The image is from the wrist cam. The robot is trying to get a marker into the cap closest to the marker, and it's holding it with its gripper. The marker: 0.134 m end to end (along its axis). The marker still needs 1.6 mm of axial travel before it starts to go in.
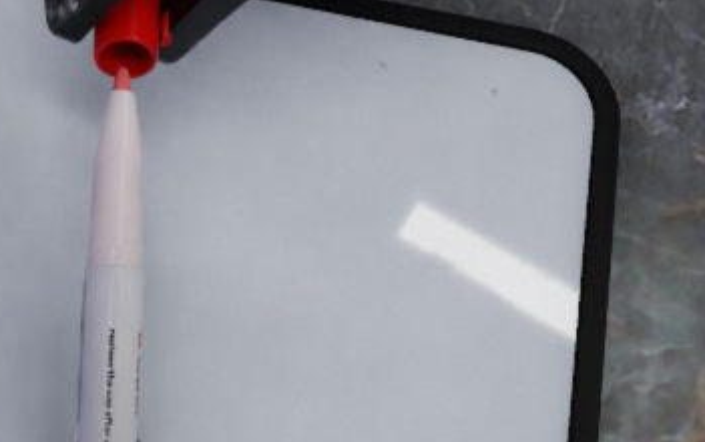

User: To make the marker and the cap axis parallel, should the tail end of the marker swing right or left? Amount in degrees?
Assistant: right, 1°
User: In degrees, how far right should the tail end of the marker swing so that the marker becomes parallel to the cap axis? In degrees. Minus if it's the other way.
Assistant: +1
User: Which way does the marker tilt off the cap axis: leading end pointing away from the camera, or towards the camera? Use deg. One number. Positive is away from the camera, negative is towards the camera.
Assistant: -15
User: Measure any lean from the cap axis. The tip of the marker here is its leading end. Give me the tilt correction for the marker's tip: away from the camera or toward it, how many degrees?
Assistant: Away from the camera, 15°
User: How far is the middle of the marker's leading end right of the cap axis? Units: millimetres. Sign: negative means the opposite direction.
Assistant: -0.3
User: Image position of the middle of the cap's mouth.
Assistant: (125, 59)
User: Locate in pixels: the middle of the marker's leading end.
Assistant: (123, 68)
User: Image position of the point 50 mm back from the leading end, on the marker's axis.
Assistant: (109, 375)
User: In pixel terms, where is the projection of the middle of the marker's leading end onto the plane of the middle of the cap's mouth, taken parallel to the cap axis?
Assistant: (123, 59)
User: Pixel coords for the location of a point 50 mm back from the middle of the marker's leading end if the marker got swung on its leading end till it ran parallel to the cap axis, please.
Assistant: (114, 362)
